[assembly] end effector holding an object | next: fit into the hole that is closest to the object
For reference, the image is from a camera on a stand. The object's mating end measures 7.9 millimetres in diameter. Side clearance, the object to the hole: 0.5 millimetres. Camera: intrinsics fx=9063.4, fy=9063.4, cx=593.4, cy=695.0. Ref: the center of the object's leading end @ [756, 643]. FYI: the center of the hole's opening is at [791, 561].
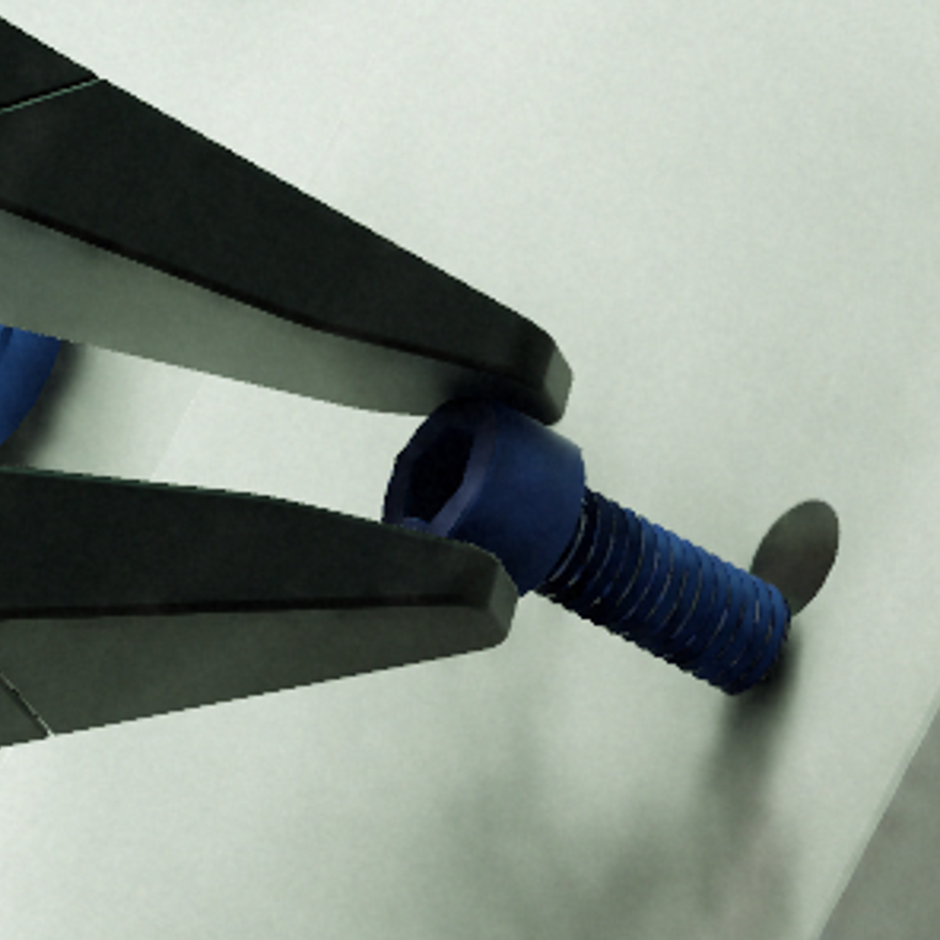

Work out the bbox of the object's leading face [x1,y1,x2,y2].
[717, 589, 795, 696]
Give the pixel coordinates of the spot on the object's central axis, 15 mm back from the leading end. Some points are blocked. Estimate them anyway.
[586, 553]
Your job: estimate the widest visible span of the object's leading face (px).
119
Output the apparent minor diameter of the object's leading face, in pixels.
62
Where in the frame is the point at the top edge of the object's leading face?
[784, 590]
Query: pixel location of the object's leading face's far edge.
[729, 627]
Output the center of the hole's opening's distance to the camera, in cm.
61.4 cm
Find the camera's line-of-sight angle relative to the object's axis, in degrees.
59
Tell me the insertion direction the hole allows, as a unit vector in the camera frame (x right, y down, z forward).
[0.74, 0.40, 0.55]
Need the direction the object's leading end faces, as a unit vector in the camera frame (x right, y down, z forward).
[0.76, 0.40, 0.51]
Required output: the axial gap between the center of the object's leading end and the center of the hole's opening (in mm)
1
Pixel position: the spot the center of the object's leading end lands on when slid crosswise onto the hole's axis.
[781, 555]
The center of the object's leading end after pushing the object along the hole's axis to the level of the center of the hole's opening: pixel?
[766, 648]
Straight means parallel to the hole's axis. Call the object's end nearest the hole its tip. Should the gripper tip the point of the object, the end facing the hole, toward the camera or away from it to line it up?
Away from it
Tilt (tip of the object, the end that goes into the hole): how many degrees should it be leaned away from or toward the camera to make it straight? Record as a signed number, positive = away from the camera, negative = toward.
2°
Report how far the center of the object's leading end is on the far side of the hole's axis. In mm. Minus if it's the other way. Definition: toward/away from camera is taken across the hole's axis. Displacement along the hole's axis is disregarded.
-2
